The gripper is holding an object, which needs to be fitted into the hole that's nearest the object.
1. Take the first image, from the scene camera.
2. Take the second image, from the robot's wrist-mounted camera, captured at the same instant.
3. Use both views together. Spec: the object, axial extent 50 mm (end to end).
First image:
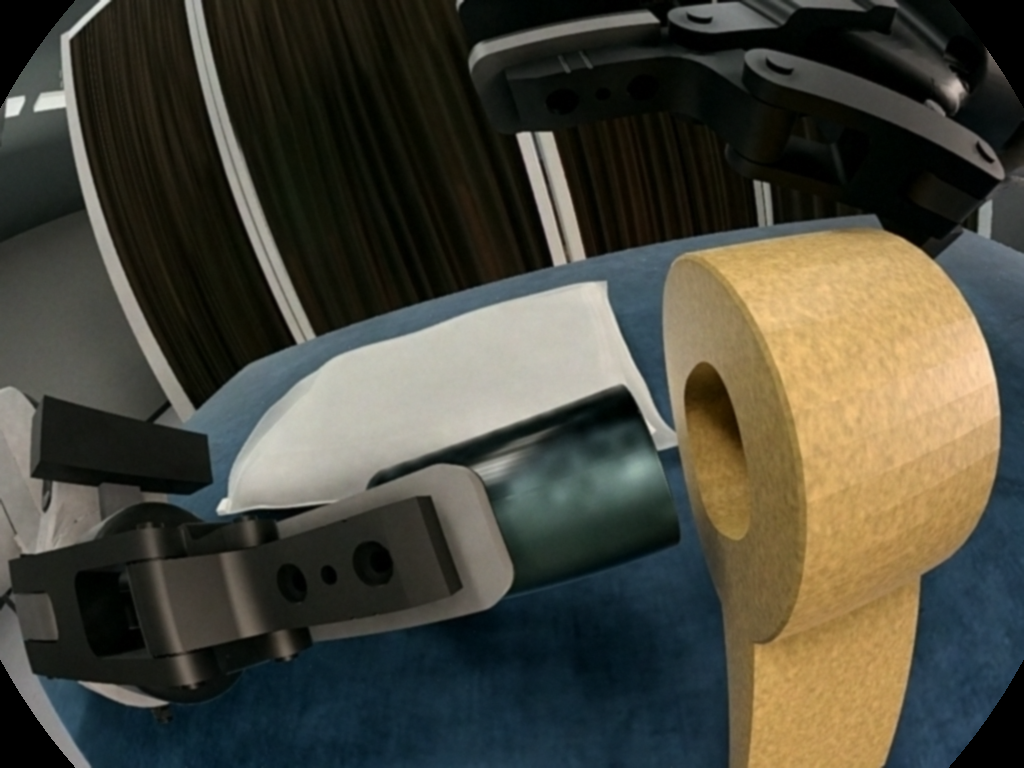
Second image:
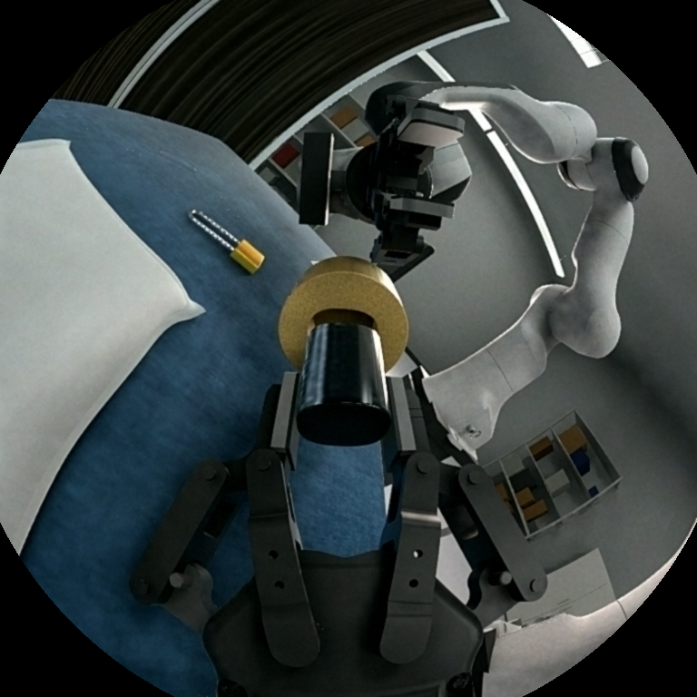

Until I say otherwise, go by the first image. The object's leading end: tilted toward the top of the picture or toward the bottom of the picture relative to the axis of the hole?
up
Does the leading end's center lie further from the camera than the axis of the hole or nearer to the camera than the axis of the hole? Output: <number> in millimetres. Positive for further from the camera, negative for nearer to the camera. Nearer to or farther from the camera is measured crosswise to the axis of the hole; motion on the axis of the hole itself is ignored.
0
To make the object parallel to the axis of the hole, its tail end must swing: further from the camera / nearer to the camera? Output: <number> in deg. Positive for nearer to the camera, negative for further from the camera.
-2
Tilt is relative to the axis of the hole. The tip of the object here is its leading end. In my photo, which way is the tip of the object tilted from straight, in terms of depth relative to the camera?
Away from the camera
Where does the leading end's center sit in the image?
(646, 464)
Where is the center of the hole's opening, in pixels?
(711, 452)
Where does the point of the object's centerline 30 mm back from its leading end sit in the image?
(500, 514)
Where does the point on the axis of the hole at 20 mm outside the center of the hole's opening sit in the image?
(613, 474)
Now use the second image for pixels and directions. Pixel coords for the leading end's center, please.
(343, 347)
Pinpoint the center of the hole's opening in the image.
(342, 336)
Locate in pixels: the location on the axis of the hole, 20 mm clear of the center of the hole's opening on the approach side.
(341, 355)
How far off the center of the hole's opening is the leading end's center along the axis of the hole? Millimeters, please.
13 mm
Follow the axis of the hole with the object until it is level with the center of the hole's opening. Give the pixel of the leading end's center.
(343, 335)
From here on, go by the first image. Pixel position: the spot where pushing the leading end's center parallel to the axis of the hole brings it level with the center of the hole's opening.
(711, 449)
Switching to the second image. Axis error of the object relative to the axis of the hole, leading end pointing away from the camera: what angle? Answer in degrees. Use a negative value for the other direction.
-9
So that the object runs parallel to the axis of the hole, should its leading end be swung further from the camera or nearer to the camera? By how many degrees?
further, 9 degrees
